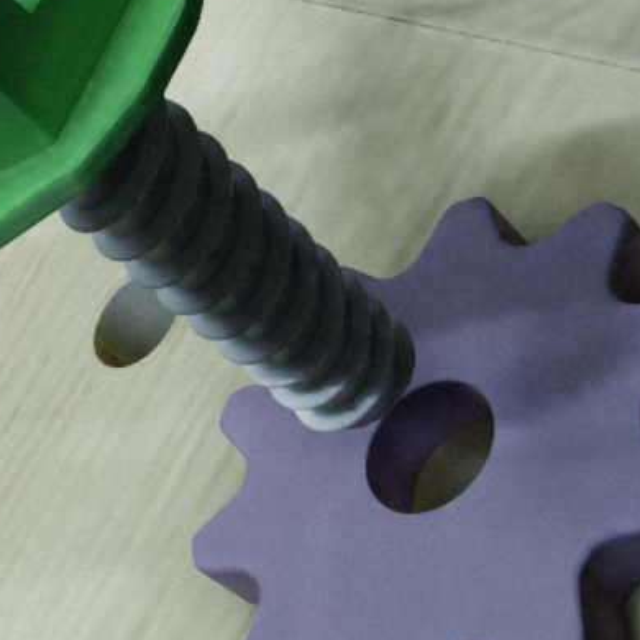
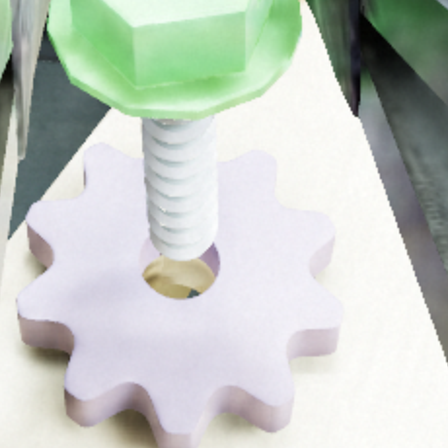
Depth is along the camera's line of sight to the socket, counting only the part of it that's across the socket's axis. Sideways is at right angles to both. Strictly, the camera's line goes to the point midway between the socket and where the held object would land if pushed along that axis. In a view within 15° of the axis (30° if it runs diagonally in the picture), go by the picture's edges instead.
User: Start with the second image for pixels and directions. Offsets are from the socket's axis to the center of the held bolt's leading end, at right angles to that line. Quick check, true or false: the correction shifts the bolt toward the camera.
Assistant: False
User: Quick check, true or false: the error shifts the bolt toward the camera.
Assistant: True
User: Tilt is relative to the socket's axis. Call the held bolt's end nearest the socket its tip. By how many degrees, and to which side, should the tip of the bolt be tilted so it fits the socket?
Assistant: 2° to the left
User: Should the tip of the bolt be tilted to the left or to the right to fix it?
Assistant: The tip should be tilted to the left.
